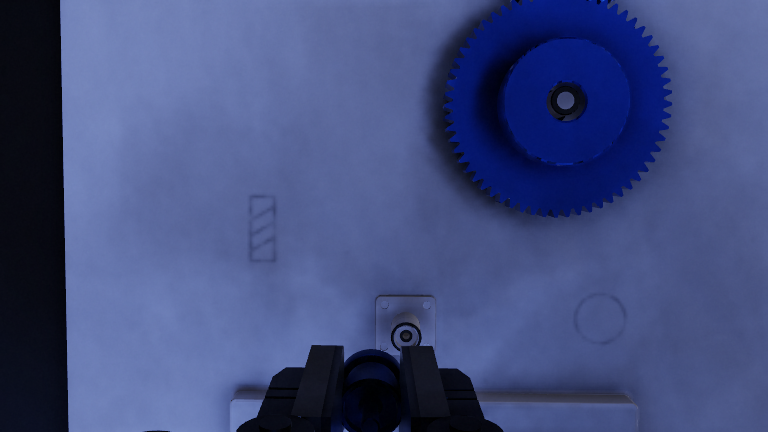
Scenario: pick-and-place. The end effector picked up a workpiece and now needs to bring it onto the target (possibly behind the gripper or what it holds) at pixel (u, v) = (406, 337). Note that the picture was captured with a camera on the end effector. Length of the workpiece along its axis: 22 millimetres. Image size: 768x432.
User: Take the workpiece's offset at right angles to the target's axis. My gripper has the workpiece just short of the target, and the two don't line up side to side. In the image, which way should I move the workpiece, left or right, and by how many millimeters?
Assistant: Right, 8 mm
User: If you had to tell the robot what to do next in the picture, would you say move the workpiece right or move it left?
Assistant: I'd say move it right.
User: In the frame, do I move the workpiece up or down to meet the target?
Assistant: up
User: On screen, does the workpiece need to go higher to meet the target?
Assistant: Yes
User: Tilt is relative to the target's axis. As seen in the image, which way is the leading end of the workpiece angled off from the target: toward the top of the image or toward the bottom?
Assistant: top
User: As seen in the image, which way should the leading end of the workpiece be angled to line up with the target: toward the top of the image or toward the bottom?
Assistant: bottom
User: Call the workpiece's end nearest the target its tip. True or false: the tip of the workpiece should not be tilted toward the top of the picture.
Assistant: True
